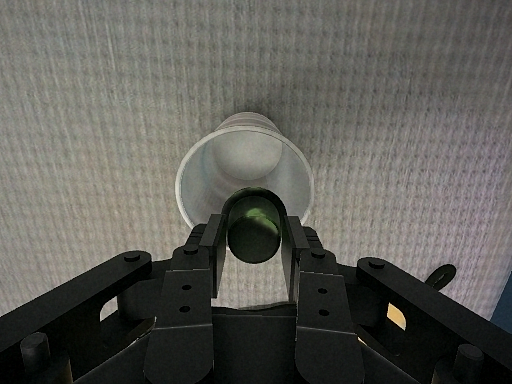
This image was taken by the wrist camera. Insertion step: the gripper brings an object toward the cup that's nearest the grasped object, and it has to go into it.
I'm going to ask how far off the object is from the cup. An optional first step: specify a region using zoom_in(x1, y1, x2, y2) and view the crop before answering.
zoom_in(80, 80, 370, 370)
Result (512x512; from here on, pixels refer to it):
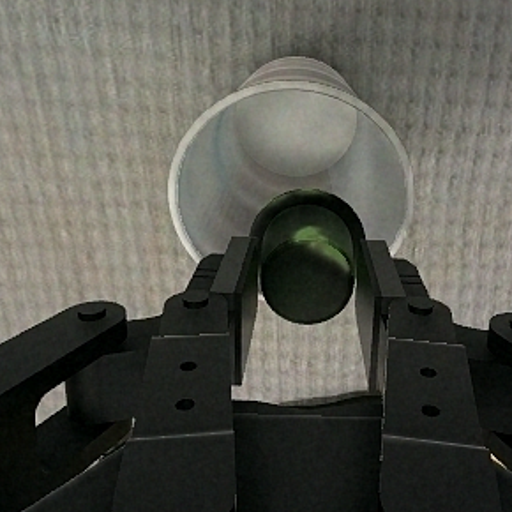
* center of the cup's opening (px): (291, 203)
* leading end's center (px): (307, 244)
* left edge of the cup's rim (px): (176, 201)
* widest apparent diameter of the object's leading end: 117 px
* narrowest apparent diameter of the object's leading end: 110 px
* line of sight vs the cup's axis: 25°
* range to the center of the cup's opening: 17.9 cm
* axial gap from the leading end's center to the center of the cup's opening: 8.4 mm
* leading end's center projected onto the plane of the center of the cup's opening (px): (307, 231)
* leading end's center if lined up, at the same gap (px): (290, 215)
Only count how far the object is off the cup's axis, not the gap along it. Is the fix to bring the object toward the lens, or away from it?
Toward the lens, 9.5 mm.
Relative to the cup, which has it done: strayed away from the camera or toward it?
away
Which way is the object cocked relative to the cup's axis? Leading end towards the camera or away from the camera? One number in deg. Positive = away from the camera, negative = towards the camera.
10
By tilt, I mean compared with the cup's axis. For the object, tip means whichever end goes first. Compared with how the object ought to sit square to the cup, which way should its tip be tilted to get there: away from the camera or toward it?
Toward it
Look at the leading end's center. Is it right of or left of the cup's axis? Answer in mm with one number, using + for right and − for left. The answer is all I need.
4.8
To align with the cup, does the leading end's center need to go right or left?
left
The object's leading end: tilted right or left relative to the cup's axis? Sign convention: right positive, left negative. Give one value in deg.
0
